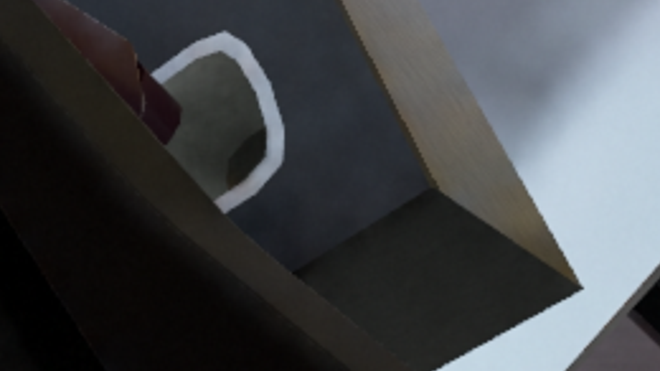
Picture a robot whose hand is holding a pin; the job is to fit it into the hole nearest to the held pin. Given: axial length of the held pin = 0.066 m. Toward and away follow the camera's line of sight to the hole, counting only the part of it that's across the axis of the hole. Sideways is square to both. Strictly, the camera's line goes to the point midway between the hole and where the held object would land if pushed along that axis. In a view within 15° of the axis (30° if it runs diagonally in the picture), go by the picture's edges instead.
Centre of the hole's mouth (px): (199, 131)
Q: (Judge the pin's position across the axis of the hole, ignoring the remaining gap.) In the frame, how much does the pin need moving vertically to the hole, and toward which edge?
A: 2 mm, toward the top edge
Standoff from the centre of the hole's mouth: 7 mm
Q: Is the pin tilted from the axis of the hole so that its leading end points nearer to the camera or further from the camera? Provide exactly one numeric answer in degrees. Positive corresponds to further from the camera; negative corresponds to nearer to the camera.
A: -15
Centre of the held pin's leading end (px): (156, 128)
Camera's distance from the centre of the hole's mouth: 11.2 cm
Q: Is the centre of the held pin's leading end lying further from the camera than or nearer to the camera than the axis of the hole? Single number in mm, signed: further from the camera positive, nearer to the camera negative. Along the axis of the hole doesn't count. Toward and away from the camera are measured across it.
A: -2
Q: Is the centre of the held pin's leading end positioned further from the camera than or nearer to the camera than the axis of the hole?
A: Nearer
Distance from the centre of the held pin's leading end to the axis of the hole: 3 mm
